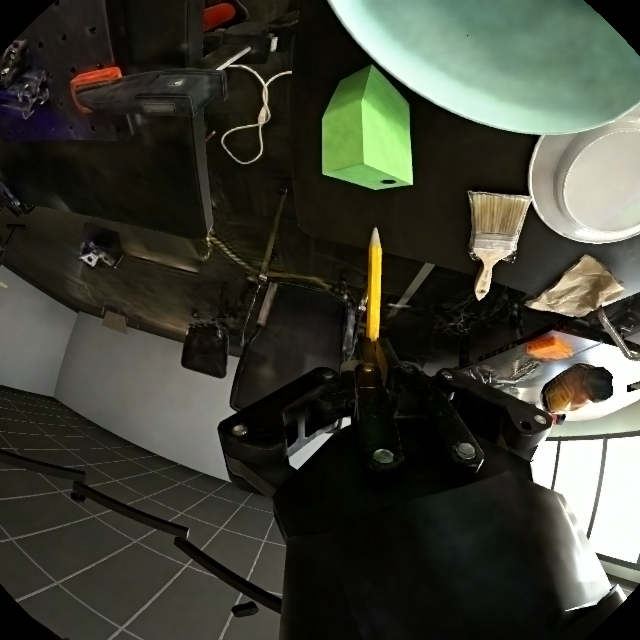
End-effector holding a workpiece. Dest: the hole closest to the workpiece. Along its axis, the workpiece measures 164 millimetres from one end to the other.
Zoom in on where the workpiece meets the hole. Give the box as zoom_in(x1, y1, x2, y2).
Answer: zoom_in(300, 150, 430, 280)
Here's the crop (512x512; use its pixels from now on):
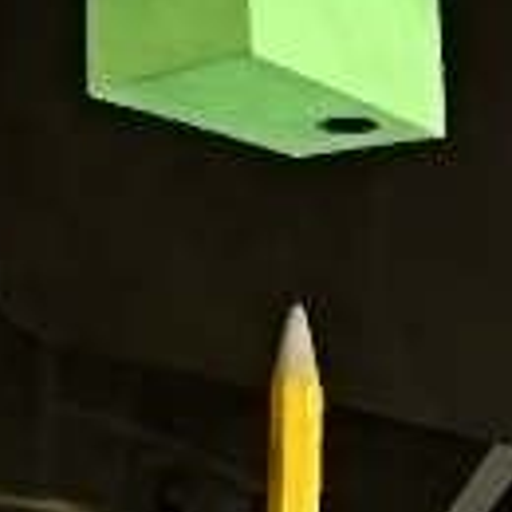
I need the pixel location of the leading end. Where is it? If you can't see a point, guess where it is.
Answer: (296, 290)
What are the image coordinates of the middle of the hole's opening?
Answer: (347, 125)
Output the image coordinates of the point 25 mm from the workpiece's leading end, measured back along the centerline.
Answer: (294, 454)
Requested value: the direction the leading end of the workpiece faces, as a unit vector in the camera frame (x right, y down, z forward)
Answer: [0.02, -0.99, -0.12]
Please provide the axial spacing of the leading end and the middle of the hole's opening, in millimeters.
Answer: 26.1 mm
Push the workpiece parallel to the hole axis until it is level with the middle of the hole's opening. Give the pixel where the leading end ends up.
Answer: (294, 124)
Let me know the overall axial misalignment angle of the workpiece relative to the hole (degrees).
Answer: 5°
